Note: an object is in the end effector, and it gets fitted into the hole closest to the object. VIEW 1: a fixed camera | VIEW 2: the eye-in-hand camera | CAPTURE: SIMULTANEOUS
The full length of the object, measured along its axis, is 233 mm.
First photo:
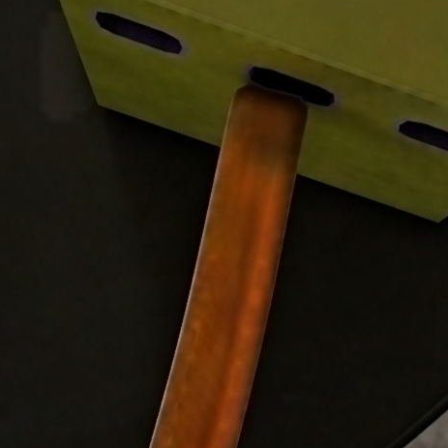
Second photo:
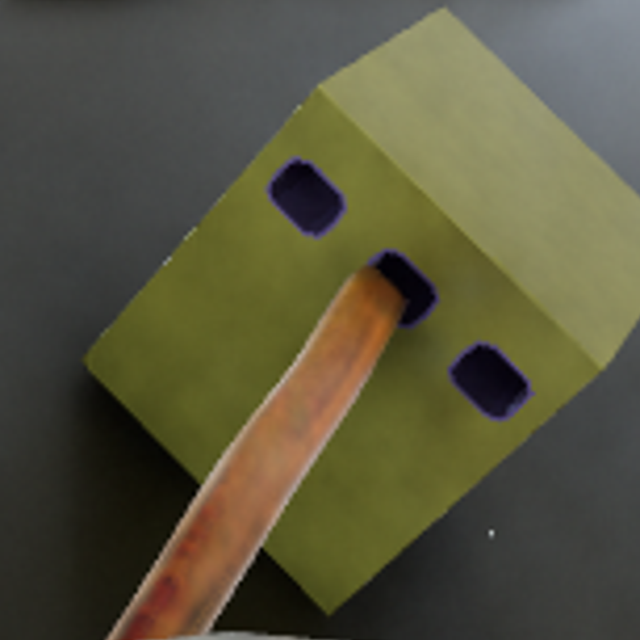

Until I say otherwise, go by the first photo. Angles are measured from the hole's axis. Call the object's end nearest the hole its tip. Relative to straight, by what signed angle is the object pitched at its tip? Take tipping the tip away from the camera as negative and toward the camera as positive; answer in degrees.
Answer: -3°

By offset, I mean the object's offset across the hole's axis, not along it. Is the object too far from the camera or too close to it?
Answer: Too far from the camera, by 3 mm.

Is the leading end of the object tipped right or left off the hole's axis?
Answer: left

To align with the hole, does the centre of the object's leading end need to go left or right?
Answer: right
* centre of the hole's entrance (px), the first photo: [291, 86]
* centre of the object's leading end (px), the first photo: [272, 93]
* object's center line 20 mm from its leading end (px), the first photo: [236, 250]
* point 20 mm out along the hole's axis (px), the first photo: [236, 241]
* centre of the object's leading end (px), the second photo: [376, 292]
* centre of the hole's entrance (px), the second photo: [397, 289]
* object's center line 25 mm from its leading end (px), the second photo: [331, 361]
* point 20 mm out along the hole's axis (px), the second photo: [348, 336]
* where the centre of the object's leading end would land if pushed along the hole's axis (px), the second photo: [378, 290]
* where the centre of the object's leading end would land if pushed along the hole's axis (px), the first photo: [275, 86]

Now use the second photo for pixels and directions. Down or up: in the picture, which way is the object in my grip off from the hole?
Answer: down

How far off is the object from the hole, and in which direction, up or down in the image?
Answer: 1 mm down
